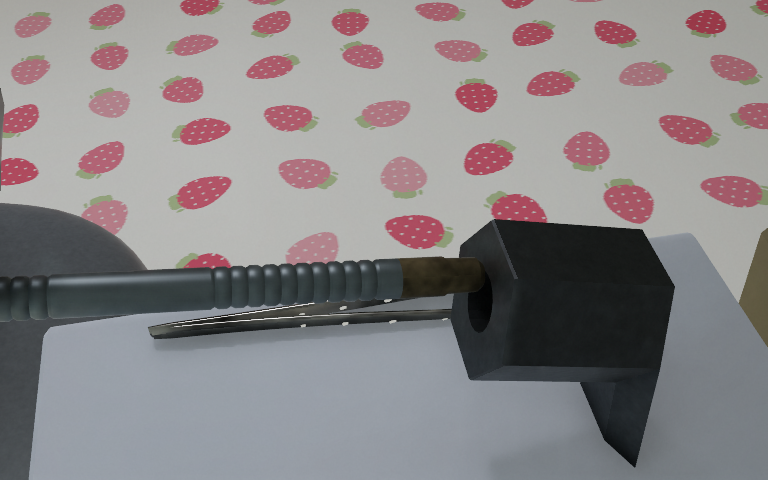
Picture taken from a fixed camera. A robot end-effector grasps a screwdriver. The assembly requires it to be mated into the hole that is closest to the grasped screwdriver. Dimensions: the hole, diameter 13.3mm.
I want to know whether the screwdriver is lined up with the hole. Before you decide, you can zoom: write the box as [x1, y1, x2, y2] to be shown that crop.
[320, 170, 530, 380]
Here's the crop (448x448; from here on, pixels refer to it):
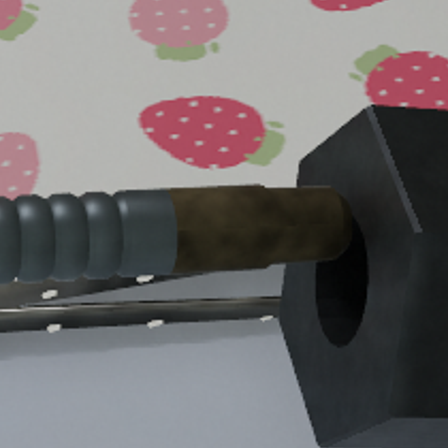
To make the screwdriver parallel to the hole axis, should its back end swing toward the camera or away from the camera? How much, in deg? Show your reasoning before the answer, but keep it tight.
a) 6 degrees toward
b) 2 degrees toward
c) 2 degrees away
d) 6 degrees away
If it were straight, the screwdriver would be seen about 67° from end-on
It's seen about 69° from end-on
Its back end leans 69 - 67 = 2° away from the camera, so its leading end points toward the camera
Answer: b
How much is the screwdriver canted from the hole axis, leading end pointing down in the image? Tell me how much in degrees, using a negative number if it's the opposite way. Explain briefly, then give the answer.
Leading end at [343, 222]
20 mm back along its center line: [144, 232]
If it were straight, that would be at [146, 212]
The difference has a component of 20.3 px down in the image
At about 10.62 px/mm, that's 20.3 / 10.62 = 1.9 mm
Its back end leans asin(1.9 / 20) = 5° that way, so its leading end points up in the image
Answer: -5
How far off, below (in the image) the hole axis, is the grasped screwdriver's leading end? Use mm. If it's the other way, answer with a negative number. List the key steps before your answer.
Leading end at [343, 222], hole at [340, 279]
Gap along the axis ≈ 1.4 mm
Pushed straight in, it lands at [356, 223]
Its miss has a component of 57.0 px up in the image
Scale that way ≈ 10.21 px/mm
Offset = 57.0 / 10.21 = 5.6 mm
Answer: -5.6
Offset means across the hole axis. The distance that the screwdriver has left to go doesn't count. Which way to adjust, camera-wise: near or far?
Far.
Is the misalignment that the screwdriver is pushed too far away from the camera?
No
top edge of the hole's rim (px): [343, 211]
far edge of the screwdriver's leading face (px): [329, 222]
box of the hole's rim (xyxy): [315, 212, 368, 347]
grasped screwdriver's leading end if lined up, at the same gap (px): [327, 278]
